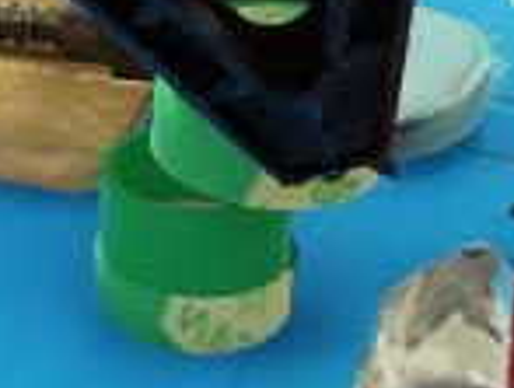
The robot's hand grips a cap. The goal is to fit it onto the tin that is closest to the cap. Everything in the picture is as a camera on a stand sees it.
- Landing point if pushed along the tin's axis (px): (262, 169)
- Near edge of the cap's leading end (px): (263, 208)
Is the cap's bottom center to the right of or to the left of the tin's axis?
Right
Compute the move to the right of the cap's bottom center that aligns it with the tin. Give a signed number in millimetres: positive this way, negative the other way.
-8.9
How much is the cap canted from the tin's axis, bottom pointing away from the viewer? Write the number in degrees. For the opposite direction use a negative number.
+1
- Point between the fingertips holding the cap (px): (319, 92)
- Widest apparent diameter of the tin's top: 196 px
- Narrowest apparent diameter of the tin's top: 93 px
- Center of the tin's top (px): (195, 165)
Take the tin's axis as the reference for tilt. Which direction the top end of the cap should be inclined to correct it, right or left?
It should be inclined to the left.
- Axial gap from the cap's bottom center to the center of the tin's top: 3.2 mm
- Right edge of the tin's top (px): (296, 168)
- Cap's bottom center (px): (263, 149)
